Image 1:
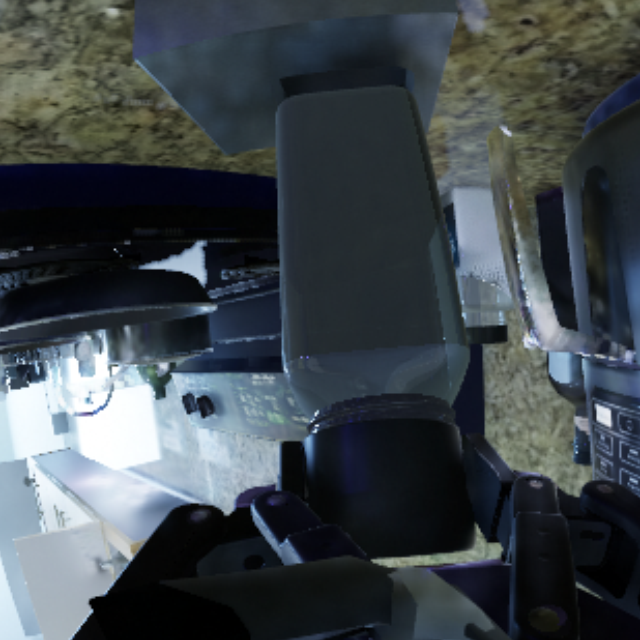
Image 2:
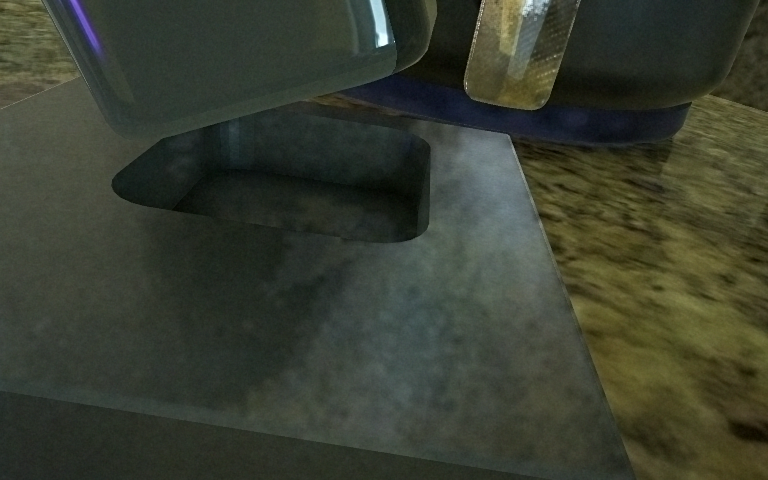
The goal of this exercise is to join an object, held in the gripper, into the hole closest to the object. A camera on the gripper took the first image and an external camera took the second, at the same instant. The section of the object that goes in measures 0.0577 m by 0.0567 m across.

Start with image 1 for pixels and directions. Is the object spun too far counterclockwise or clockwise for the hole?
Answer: Clockwise

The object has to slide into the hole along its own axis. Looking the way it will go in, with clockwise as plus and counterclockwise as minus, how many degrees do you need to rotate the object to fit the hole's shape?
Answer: -2°

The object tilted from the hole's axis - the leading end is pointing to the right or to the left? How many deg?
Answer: left, 1°

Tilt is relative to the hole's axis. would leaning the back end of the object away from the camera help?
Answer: yes

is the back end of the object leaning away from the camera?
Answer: no
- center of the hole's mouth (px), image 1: [345, 99]
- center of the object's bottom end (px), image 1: [349, 132]
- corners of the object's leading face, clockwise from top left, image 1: [276, 95], [413, 82], [409, 167], [296, 177]
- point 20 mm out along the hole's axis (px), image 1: [350, 138]
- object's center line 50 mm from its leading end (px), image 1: [361, 220]
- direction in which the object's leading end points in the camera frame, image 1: [-0.06, -0.98, 0.21]
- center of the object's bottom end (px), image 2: [302, 80]
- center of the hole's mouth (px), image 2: [297, 158]
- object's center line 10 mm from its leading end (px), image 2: [284, 28]
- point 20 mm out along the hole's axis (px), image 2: [302, 64]
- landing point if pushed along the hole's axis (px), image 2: [297, 158]
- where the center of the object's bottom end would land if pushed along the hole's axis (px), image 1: [345, 99]

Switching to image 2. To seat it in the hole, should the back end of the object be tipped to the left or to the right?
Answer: right

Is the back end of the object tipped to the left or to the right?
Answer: left
